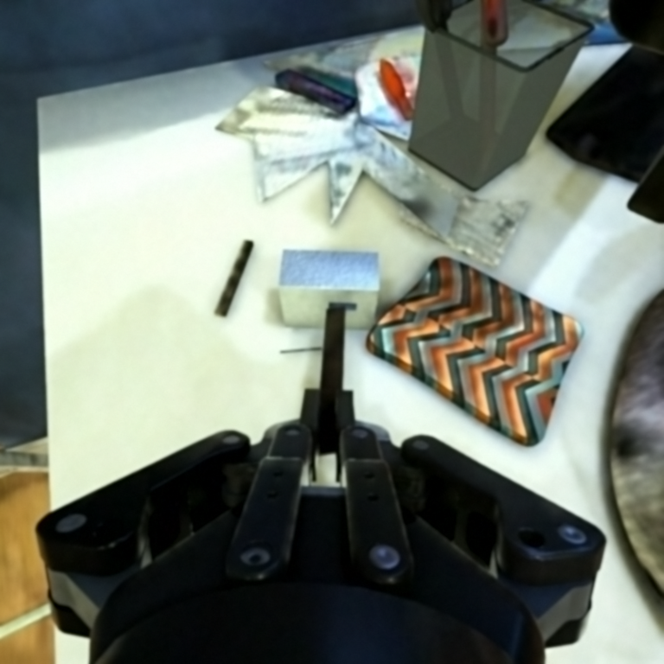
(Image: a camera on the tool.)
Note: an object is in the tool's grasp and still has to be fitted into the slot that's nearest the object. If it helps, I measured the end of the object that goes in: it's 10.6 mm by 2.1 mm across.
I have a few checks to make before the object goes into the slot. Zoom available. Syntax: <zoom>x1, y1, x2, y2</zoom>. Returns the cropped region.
<zoom>280, 290, 380, 390</zoom>
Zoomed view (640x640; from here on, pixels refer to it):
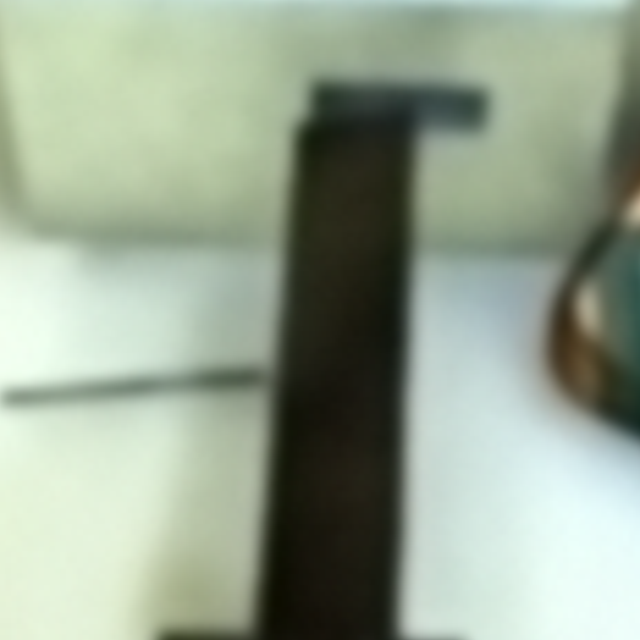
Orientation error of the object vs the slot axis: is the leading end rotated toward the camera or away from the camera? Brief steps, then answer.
If it were straight, the object would be seen about 56° from end-on
It's seen about 45° from end-on
Its tail end leans 56 - 45 = 11° toward the camera, so its leading end points away from the camera
Answer: away
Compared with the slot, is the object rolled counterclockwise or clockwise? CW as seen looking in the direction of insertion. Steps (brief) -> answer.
Across its leading end, its midline runs from x=296, y=127 to x=416, y=114
Matched to the slot, that would run from x=295, y=118 to x=416, y=123
So it's rolled about 11° counterclockwise
Answer: counterclockwise
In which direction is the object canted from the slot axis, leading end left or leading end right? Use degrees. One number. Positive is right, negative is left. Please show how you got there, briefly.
Leading end at x=356, y=121
30 mm back along its center line: x=344, y=392
If it were straight, that would be at x=343, y=431
The difference has a component of 0.2 px right
At about 12.57 px/mm, that's 0.2 / 12.57 = 0.0 mm
Its tail end leans asin(0.0 / 30) = 0° that way
Answer: 0
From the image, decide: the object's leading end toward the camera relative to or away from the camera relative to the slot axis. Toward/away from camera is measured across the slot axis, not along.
toward
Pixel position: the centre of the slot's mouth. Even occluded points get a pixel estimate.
x=398, y=108
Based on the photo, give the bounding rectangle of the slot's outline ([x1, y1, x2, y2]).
[307, 80, 491, 135]
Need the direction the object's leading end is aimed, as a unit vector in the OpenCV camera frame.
[0.04, -0.75, 0.66]
